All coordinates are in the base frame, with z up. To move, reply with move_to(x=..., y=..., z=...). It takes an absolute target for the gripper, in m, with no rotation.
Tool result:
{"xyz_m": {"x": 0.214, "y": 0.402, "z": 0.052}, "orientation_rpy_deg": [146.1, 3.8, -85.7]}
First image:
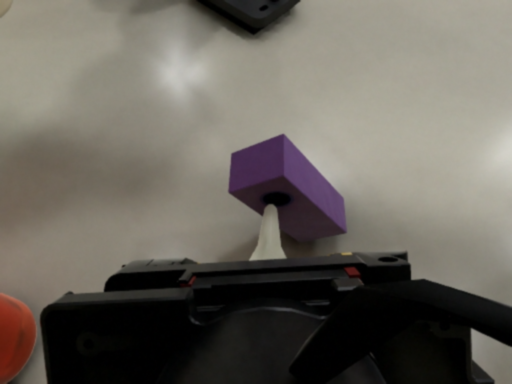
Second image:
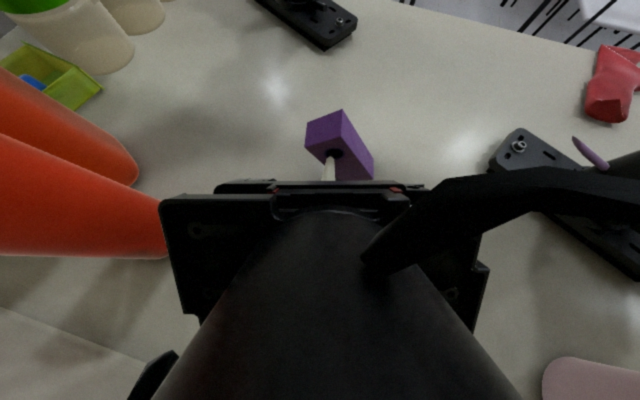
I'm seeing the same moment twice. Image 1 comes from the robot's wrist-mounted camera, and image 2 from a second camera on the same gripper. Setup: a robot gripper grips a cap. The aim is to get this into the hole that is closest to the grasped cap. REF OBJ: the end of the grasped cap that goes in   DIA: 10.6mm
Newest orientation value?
[146.1, 3.8, -85.7]
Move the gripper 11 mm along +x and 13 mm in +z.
move_to(x=0.225, y=0.402, z=0.065)
